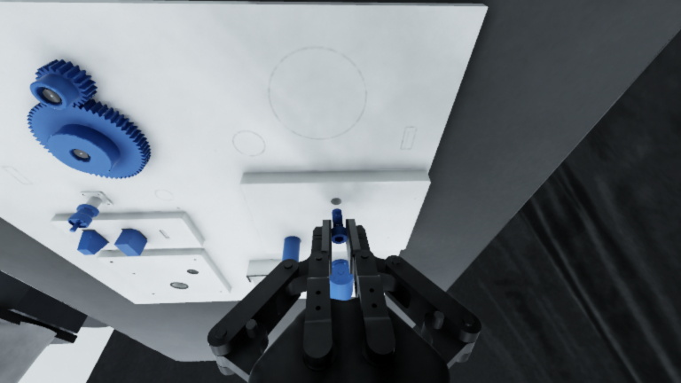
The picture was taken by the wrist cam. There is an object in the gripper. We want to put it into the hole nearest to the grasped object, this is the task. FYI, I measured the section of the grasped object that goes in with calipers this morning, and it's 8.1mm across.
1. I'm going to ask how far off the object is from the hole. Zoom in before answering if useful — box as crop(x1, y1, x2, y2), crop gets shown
crop(280, 180, 380, 280)
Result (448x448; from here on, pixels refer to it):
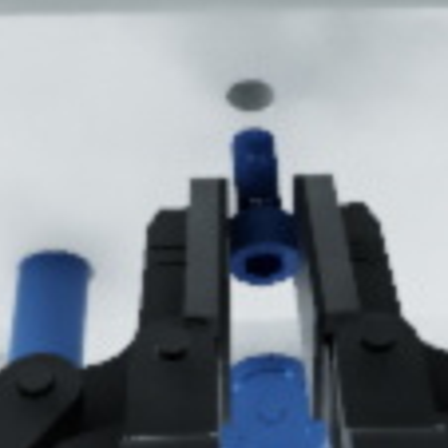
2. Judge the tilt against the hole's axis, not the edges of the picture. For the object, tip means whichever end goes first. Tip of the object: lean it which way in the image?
Right
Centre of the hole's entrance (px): x=250, y=96
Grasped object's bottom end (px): x=252, y=140
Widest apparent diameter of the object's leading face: 44 px
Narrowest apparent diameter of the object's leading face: 29 px
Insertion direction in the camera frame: [-0.04, -0.74, 0.68]
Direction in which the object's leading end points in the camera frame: [-0.08, -0.69, 0.72]
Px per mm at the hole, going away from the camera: 3.4
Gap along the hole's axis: 7.5 mm
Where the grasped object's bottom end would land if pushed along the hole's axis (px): x=251, y=109
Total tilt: 4.1 degrees
